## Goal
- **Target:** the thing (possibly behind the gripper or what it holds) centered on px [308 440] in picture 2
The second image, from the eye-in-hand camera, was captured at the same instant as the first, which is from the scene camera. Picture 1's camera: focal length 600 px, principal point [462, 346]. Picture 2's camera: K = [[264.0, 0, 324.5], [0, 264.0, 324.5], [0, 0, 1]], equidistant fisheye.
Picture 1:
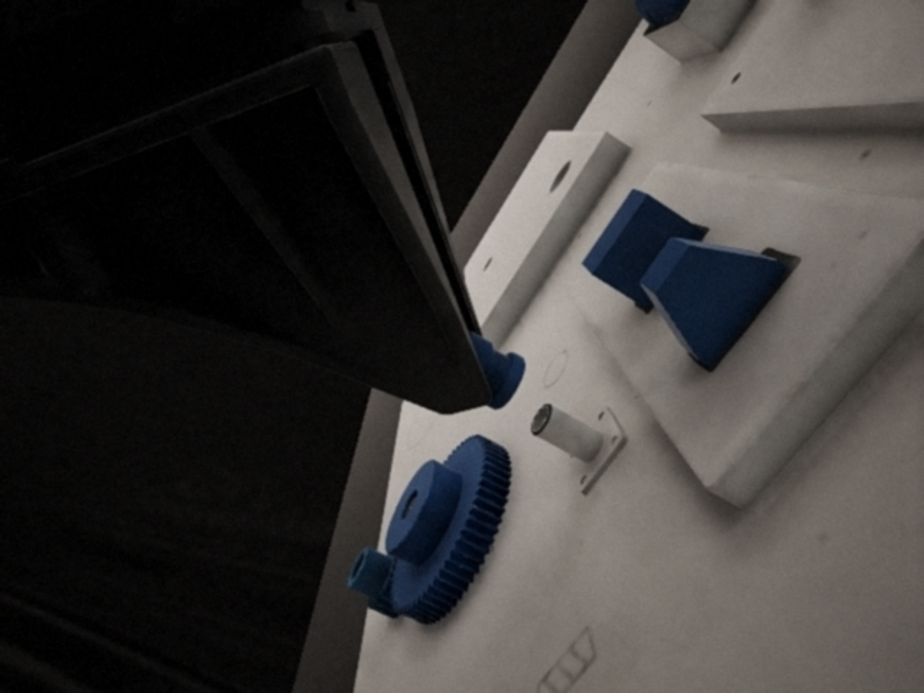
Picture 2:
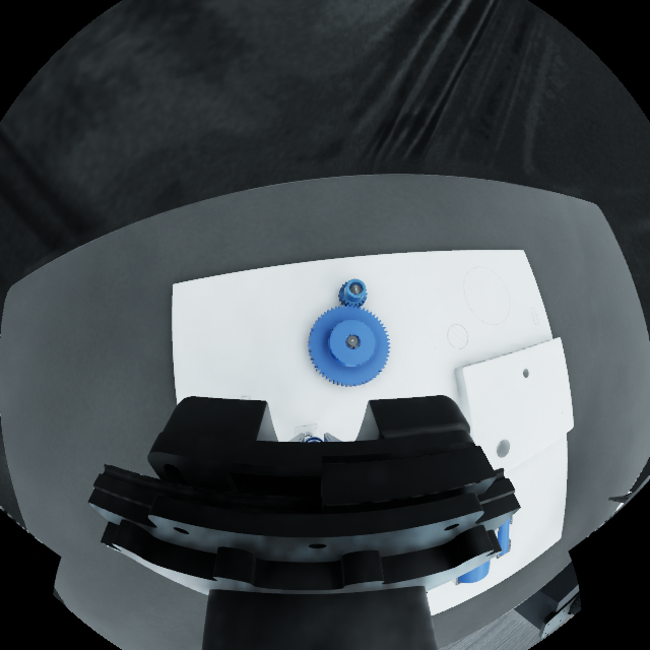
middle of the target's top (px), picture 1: [540, 418]
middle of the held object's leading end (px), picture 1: [509, 383]
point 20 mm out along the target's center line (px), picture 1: [468, 379]
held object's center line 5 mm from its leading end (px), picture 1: [492, 374]
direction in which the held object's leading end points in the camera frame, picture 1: [0.86, 0.47, 0.21]
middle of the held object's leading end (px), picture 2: [314, 446]
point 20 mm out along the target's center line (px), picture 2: [308, 446]
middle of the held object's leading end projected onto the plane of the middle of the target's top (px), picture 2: [313, 443]
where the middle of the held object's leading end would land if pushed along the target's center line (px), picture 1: [544, 403]
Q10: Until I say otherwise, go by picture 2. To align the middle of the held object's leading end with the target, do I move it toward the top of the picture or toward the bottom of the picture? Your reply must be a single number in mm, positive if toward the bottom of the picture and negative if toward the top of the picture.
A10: -2
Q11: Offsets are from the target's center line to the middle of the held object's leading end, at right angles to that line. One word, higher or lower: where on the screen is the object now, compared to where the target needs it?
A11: lower
